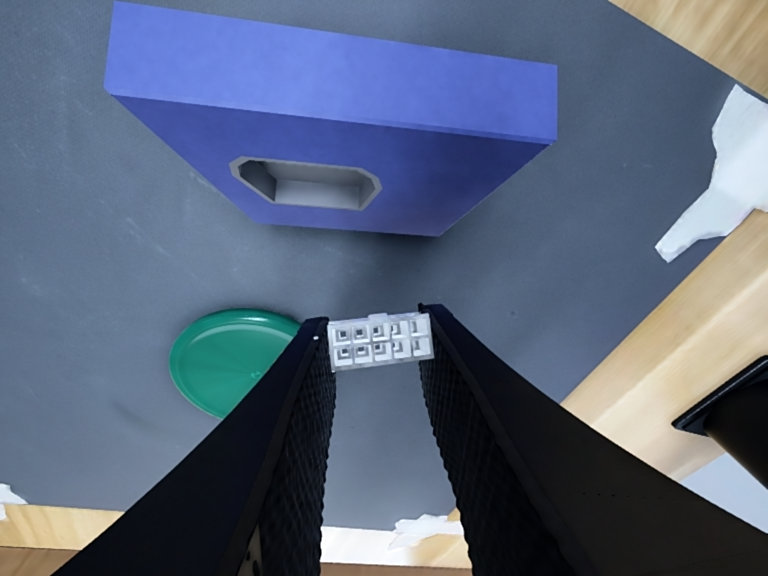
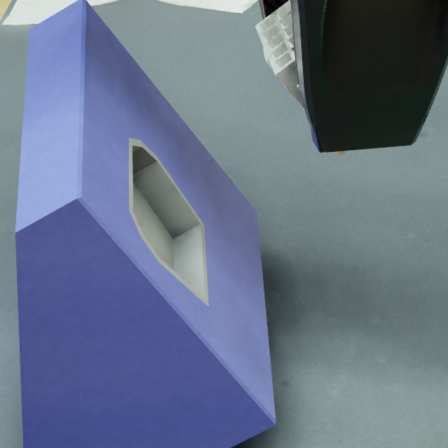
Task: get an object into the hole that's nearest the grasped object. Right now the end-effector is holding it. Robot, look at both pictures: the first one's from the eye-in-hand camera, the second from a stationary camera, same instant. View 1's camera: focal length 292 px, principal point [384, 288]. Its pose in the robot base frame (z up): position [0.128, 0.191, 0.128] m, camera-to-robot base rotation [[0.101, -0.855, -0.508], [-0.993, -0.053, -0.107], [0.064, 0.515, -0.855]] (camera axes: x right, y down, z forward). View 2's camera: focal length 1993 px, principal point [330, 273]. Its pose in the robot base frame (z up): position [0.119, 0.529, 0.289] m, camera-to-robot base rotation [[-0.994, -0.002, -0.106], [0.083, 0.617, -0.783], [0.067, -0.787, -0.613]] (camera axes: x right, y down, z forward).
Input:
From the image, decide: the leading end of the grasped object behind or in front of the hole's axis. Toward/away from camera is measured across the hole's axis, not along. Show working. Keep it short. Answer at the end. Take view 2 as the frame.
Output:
View 2: leading end at [293, 92], hole at [168, 219]
View 1: leading end at [374, 315], hole at [311, 188]
Let g be the gap along the axis, d the offset away from view 2's camera, and s the offset downward in view 2
s ≈ -10.4 mm
In view 2 it looks 35.1 mm out along the axis: 0.95 g + 0.32 d = 35.1
In view 1 it looks 17.6 mm across the axis (right is positive): 0.93 d - 0.38 s = 17.6
Solving: g = 32.0 mm, d = 14.7 mm
Final answer: Behind
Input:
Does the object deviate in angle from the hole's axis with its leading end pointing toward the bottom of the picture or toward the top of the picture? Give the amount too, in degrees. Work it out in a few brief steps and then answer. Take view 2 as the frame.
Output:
Leading end at [293, 92]
10 mm back along its center line: [332, 63]
If it were straight, that would be at [335, 69]
The difference has a component of 6.3 px toward the top of the picture
At about 4.91 px/mm, that's 6.3 / 4.91 = 1.3 mm
Its tail end leans asin(1.3 / 10) = 7° that way, so its leading end points toward the bottom of the picture
Final answer: Down, 7°
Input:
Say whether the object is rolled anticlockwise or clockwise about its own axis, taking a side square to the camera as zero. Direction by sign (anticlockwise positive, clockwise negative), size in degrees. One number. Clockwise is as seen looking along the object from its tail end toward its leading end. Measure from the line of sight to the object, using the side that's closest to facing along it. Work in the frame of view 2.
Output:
+29
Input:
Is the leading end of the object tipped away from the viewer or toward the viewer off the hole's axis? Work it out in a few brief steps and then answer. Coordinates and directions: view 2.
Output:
If it were straight, the object would be seen about 76° from end-on
It's seen about 82° from end-on
Its tail end leans 82 - 76 = 6° away from the viewer, so its leading end points toward the viewer
Final answer: Toward
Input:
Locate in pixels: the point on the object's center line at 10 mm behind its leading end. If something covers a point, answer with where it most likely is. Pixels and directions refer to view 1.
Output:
[378, 354]
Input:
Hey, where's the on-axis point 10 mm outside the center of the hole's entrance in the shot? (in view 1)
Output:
[309, 226]
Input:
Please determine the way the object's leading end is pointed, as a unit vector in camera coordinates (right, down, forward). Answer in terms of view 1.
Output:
[-0.11, -0.99, 0.11]
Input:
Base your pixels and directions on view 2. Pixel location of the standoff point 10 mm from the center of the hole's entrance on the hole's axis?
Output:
[209, 197]
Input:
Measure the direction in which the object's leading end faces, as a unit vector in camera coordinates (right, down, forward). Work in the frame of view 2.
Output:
[-0.80, 0.57, 0.18]
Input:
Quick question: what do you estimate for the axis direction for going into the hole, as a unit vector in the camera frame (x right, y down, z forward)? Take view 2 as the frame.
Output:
[-0.85, 0.45, 0.26]
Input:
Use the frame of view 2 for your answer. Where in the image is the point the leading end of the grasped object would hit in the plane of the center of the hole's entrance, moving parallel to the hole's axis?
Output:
[163, 165]
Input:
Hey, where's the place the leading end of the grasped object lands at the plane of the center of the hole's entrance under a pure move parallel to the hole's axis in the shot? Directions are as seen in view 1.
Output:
[380, 193]
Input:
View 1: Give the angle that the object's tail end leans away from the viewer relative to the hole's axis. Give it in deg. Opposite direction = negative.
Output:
-4
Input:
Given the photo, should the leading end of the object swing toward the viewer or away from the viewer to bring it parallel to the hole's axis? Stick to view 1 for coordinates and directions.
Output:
Toward
